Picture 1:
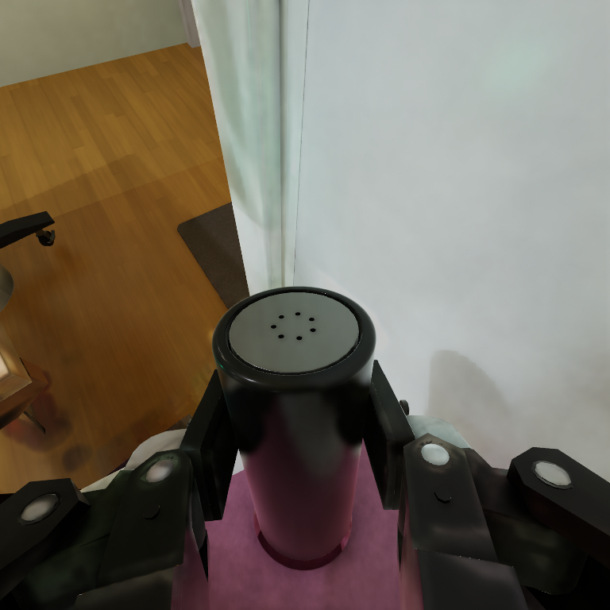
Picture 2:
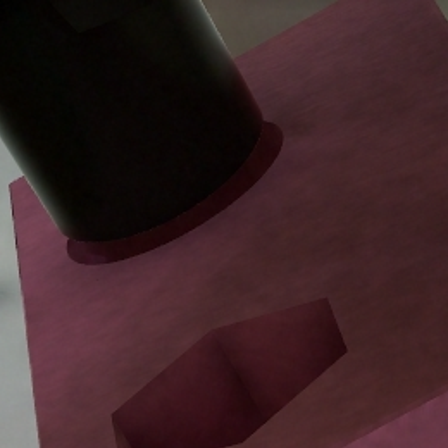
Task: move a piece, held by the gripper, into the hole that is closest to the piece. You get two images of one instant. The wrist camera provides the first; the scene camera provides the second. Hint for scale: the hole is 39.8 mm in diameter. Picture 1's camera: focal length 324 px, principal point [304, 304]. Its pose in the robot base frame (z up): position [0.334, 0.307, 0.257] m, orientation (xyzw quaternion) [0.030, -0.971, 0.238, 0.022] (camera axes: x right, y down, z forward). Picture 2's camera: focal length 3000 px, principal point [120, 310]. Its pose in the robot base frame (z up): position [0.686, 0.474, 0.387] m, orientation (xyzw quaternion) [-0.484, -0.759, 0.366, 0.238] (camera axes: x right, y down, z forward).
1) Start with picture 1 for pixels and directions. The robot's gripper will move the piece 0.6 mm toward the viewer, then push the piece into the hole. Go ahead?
Not yet. Swing the piece's back end 5 degrees to the right and 5 degrees away from the viewer, pivoting on its leading end. Then make that move, and guide it straight in.

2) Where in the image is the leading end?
[304, 503]

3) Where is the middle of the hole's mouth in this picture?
[303, 511]

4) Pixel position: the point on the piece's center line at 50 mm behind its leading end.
[299, 426]

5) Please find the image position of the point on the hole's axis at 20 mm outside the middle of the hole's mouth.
[306, 482]

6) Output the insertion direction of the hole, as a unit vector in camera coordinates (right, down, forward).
[-0.07, 0.86, 0.50]

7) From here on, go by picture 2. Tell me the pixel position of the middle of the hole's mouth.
[174, 191]

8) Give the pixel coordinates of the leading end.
[158, 168]

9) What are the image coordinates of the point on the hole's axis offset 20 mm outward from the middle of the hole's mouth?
[113, 89]

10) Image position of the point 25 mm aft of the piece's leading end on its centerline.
[85, 44]

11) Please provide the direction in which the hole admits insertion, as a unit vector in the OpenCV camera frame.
[0.49, 0.80, 0.35]

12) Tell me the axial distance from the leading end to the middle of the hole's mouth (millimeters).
4.6 mm

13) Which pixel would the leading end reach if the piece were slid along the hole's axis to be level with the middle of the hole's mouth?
[172, 191]

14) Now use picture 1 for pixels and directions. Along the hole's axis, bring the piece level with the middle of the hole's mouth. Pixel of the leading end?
[303, 509]
